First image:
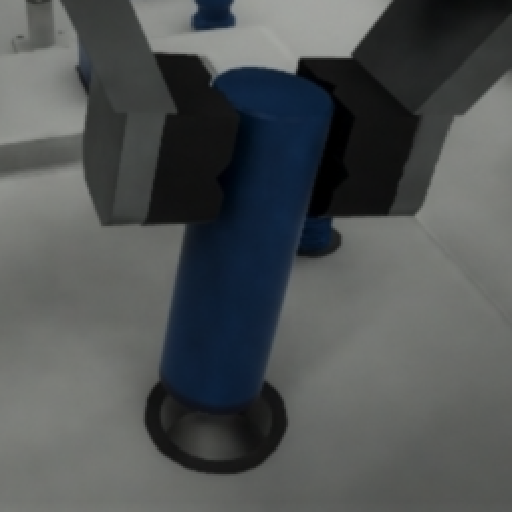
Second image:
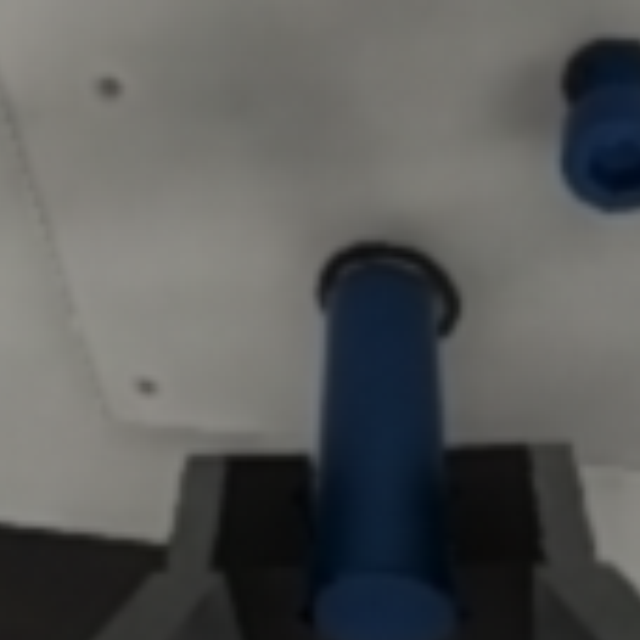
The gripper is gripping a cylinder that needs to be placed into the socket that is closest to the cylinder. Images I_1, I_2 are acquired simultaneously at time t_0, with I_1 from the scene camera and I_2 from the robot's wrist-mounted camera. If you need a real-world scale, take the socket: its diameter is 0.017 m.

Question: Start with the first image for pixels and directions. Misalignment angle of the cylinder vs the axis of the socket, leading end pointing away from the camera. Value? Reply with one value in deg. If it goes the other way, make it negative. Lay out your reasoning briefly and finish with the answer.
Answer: If it were straight, the cylinder would be seen about 45° from end-on
It's seen about 48° from end-on
Its rear end leans 48 - 45 = 3° away from the camera, so its leading end points towards the camera
=> -3
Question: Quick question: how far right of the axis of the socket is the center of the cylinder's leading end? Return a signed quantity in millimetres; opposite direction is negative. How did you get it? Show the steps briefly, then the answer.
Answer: Leading end at (209, 379), socket at (216, 414)
Gap along the axis ≈ 4.3 mm
Pushed straight in, it lands at (209, 399)
Its miss has a component of 7.2 px left
Scale that way ≈ 6.45 px/mm
Offset = 7.2 / 6.45 = 1.1 mm
=> -1.1
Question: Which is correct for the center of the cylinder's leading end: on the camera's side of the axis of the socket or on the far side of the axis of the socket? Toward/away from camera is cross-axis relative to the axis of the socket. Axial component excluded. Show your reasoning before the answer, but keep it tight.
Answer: The first image: leading end at (209, 379), socket at (216, 414)
The second image: leading end at (381, 303), socket at (388, 300)
Let g be the gap along the axis, d the offset away from the first image's camera, and s the offset to the right in the first image
s ≈ -1.1 mm
In the first image it looks 5.1 mm out along the axis: 0.68 g + 0.73 d = 5.1
In the second image it looks 0.7 mm out along the axis: 0.68 g - 0.73 d + 0.06 s = 0.7
Solving: g = 4.3 mm, d = 3.0 mm
=> far side
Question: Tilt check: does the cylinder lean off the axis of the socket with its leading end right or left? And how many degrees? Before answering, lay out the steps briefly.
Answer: Leading end at (209, 379)
30 mm back along its center line: (244, 216)
If it were straight, that would be at (212, 219)
The difference has a component of 32.4 px right
At about 7.19 px/mm, that's 32.4 / 7.19 = 4.5 mm
Its rear end leans asin(4.5 / 30) = 9° that way, so its leading end points left
=> left, 9°
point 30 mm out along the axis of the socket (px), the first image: (219, 258)
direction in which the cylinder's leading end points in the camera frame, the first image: [-0.14, 0.89, 0.43]
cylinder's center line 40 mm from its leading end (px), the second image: (382, 534)
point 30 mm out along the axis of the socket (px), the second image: (352, 454)
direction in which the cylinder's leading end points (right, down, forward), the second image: [0.08, -0.55, 0.83]
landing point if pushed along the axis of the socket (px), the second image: (385, 284)
